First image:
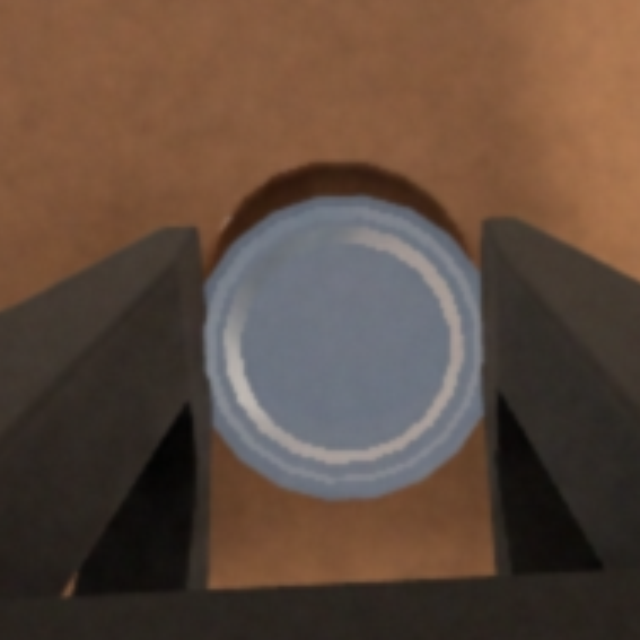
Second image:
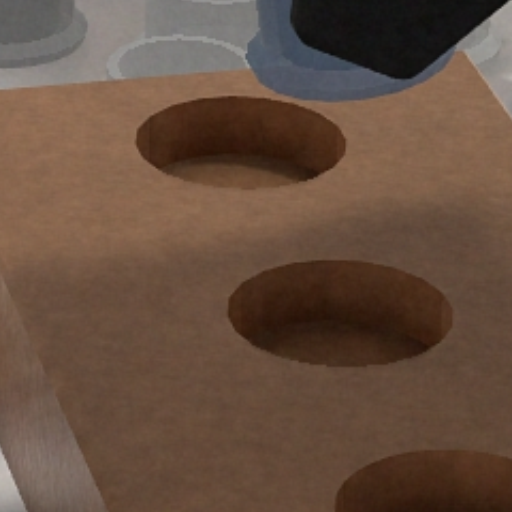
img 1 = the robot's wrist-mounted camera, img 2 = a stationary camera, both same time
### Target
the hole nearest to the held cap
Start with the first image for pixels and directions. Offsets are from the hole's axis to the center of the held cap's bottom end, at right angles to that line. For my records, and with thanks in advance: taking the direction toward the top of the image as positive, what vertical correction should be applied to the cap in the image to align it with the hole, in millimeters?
+0.7 mm
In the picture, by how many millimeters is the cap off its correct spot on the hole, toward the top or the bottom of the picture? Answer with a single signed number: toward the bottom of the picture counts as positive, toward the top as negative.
+0.7 mm
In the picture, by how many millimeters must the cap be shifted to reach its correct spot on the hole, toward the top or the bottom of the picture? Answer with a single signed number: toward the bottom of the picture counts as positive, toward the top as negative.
-0.7 mm
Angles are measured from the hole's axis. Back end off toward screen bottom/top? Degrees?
Toward screen top, 8°
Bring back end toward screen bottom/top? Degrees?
Toward screen bottom, 8°
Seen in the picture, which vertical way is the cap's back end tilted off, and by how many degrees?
Up, 8°
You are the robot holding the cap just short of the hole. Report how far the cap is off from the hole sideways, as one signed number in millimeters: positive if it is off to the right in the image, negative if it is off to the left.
+1.6 mm
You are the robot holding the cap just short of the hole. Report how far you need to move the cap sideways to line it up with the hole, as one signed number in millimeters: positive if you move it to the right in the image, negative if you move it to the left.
-1.6 mm
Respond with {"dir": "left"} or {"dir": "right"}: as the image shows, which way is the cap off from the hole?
{"dir": "right"}
